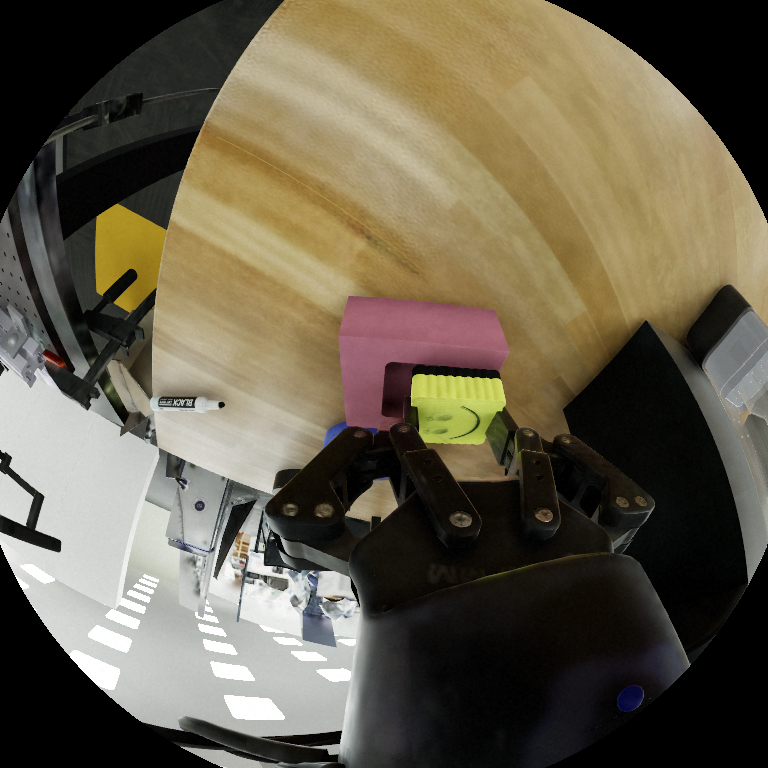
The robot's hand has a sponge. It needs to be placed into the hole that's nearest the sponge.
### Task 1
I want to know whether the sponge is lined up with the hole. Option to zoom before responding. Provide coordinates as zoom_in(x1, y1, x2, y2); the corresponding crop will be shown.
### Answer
zoom_in(340, 270, 580, 510)
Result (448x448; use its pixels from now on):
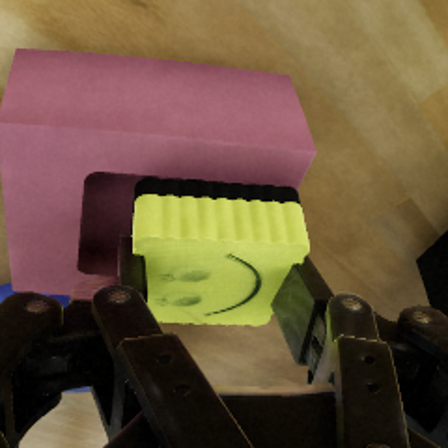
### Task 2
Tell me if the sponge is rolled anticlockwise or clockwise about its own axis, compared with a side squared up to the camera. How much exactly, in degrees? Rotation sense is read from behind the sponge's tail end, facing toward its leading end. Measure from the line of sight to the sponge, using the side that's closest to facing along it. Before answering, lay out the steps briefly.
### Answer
Across its leading end, its midline runs from [130, 228] to [279, 235]
Square to the camera, that would run from [131, 238] to [282, 225]
So it's rolled about 12° clockwise
Answer: clockwise, 12°
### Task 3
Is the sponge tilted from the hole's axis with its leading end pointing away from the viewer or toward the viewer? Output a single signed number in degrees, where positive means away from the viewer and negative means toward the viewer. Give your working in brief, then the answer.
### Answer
If it were straight, the sponge would be seen about 53° from end-on
It's seen about 54° from end-on
Its tail end leans 54 - 53 = 1° away from the viewer, so its leading end points toward the viewer
Answer: -1
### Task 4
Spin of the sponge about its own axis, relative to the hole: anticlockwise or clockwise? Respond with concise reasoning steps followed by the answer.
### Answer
Across its leading end, its midline runs from [130, 228] to [279, 235]
Matched to the hole, that would run from [131, 225] to [278, 238]
So it's rolled about 4° anticlockwise
Answer: anticlockwise
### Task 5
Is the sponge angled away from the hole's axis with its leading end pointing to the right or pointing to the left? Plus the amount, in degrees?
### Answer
right, 1°
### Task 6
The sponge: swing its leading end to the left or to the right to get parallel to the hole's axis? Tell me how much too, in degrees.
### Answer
left, 1°
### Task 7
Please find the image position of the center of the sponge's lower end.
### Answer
[206, 232]
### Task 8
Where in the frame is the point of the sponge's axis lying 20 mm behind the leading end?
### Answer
[210, 284]
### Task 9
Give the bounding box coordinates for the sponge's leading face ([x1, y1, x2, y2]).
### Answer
[126, 175, 301, 275]
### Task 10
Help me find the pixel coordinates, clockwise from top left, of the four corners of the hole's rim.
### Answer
[84, 170], [268, 186], [222, 283], [76, 273]
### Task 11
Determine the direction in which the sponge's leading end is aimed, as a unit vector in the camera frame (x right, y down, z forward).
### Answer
[0.08, -0.78, 0.62]
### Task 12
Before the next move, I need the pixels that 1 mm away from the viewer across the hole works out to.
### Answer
1.8
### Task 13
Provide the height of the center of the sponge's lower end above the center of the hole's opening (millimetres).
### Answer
1.4 mm
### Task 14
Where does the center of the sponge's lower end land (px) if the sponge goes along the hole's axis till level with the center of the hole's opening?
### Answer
[206, 228]
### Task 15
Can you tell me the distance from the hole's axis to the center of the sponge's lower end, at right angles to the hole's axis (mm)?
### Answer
14.6 mm
